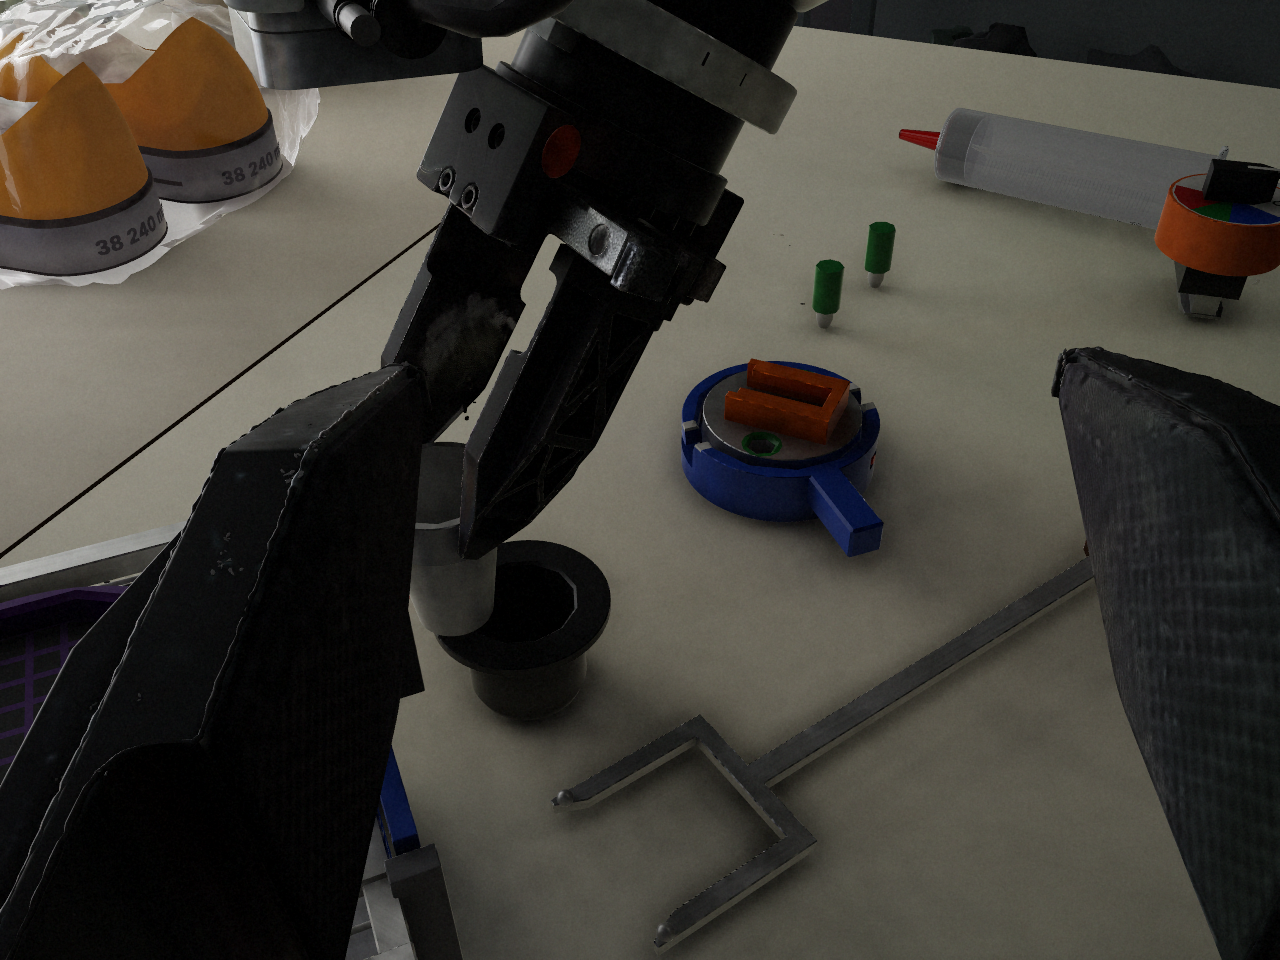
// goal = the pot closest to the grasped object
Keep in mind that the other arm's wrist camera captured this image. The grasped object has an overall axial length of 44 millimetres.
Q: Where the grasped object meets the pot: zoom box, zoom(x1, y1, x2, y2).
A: zoom(270, 380, 670, 780)
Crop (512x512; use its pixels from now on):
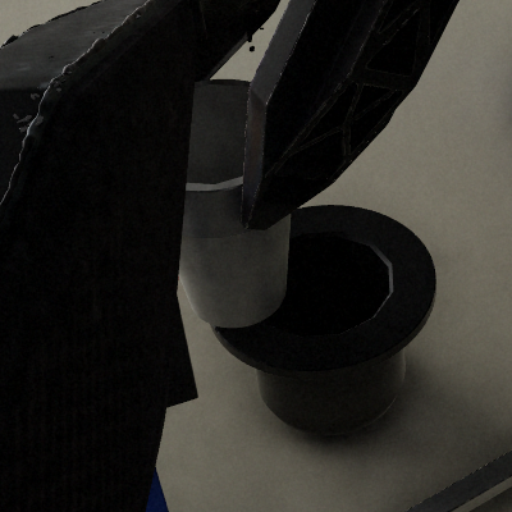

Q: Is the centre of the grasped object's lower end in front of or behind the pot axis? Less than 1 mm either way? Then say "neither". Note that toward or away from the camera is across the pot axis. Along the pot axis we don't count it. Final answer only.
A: In front

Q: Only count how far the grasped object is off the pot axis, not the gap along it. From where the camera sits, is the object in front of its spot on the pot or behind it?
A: in front

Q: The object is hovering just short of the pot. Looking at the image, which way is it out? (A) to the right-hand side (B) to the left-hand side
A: B

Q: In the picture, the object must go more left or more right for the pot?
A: More right

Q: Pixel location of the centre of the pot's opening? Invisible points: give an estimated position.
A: (320, 282)

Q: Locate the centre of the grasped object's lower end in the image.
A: (238, 292)

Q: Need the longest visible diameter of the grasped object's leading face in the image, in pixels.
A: 99 px

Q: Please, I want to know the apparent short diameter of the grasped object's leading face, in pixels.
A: 70 px

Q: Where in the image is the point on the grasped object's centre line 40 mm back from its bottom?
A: (214, 148)

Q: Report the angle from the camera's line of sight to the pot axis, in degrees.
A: 45 degrees

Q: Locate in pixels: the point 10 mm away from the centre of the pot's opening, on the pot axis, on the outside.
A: (316, 248)

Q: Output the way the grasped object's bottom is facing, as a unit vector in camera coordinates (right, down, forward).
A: [0.00, 0.76, 0.65]

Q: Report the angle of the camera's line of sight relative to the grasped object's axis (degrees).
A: 44 degrees

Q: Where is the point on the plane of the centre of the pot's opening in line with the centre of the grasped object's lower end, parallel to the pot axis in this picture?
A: (242, 316)

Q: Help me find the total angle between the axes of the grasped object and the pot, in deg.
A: 1 degree
